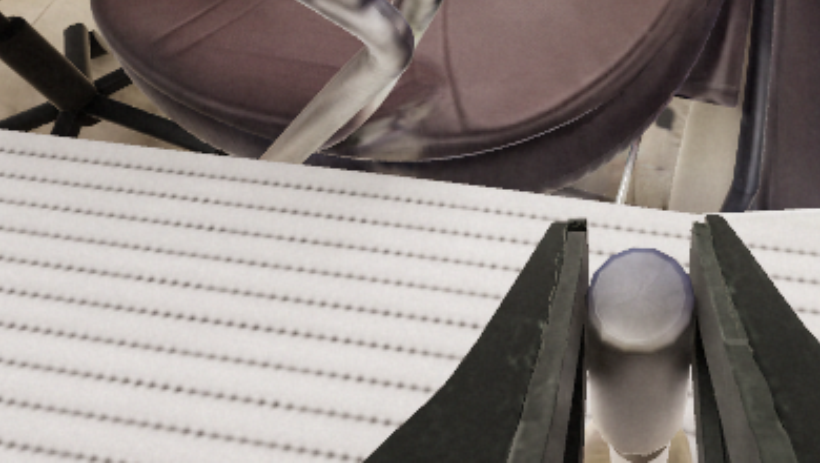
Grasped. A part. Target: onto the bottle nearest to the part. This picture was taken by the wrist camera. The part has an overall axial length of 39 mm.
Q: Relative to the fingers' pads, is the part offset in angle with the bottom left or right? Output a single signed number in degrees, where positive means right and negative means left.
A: 0
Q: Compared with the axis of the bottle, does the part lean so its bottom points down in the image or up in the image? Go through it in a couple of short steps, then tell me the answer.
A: Bottom at (638, 401)
30 mm back along its center line: (640, 323)
If it were straight, that would be at (637, 342)
The difference has a component of 18.7 px up in the image
At about 8.08 px/mm, that's 18.7 / 8.08 = 2.3 mm
Its tail end leans asin(2.3 / 30) = 4° that way, so its bottom points down in the image
Answer: down
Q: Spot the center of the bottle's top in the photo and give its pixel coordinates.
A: (639, 423)
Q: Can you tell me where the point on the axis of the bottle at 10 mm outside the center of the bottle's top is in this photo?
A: (639, 409)
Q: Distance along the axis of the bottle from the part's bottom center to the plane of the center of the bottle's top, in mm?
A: Can't tell exactly when looking along the axis: probably 5 to 20 mm. A look from the side would help.
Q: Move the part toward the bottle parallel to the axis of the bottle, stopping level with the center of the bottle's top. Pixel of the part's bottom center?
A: (638, 422)
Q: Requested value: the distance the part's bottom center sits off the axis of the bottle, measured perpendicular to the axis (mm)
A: 0.2 mm
